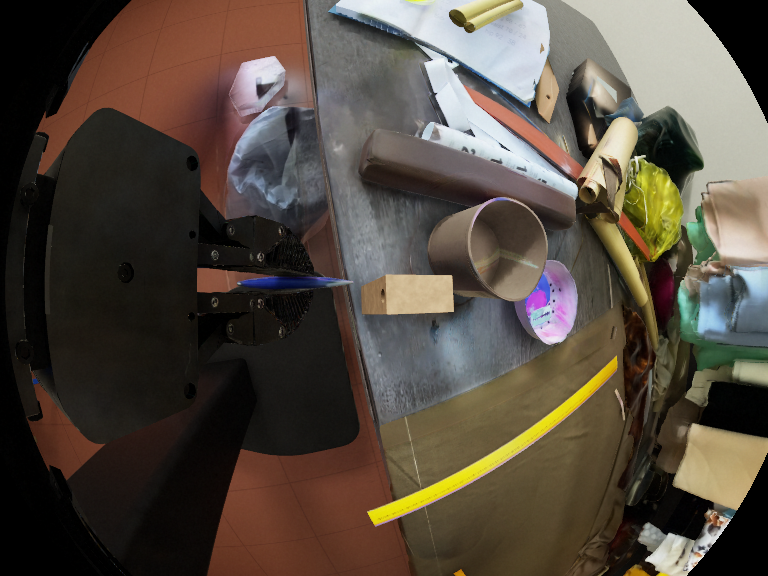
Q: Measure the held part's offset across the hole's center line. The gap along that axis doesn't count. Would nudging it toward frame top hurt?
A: Yes
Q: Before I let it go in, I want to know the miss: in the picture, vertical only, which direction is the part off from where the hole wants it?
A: Up
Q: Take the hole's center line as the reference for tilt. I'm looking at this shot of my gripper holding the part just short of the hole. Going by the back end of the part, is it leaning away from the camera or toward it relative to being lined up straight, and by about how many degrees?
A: Away from the camera, 5°
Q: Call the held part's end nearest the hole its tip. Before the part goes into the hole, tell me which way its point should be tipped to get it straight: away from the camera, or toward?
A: Away
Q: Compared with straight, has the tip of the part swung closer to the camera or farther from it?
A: closer
